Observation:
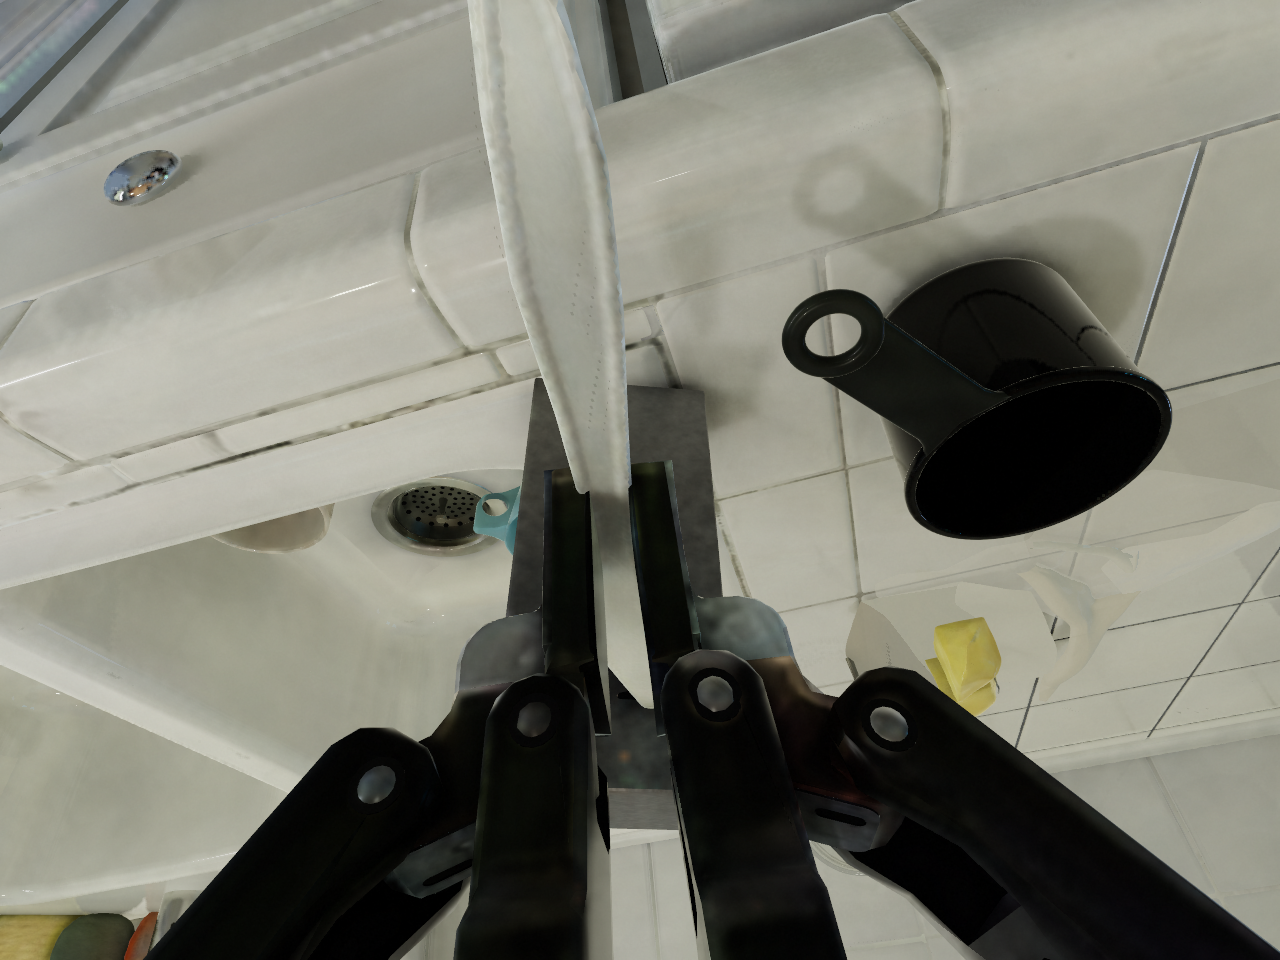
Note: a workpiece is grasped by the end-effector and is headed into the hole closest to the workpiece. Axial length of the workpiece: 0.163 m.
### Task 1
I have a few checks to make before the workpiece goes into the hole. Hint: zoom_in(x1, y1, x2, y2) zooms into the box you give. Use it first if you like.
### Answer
zoom_in(580, 620, 700, 740)
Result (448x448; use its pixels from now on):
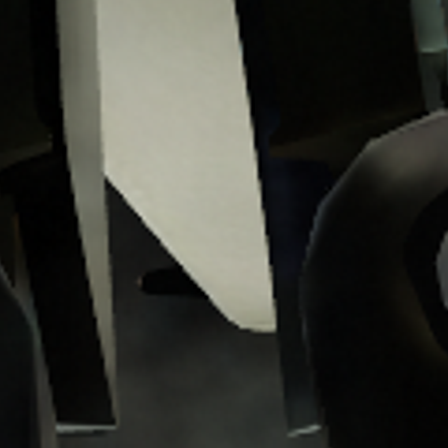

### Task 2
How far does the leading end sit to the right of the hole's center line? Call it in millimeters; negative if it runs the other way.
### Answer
4.1

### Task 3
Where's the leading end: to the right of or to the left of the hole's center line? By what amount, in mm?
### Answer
4.1 mm right

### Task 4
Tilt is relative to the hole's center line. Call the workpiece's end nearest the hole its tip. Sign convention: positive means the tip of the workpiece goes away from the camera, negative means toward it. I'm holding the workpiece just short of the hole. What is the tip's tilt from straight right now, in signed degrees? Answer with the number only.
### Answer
4

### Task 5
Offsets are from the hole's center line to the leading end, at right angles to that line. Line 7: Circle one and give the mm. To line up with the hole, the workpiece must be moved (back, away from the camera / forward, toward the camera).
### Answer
Back, away from the camera, 3.5 mm

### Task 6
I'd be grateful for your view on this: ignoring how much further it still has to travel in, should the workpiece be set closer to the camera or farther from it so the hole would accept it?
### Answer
farther

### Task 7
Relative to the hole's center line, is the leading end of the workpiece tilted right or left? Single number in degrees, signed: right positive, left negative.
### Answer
10

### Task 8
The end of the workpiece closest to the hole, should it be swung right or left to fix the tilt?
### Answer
It should be swung left.

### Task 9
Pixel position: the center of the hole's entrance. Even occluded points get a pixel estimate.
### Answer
(220, 281)

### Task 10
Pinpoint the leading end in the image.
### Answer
(270, 328)

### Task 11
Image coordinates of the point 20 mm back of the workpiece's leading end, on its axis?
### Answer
(248, 199)

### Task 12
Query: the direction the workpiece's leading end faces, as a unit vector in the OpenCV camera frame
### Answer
[0.08, 0.63, 0.77]

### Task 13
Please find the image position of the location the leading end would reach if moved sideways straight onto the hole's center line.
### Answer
(225, 263)

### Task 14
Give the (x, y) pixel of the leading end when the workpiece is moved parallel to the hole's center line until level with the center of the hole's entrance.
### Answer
(265, 345)
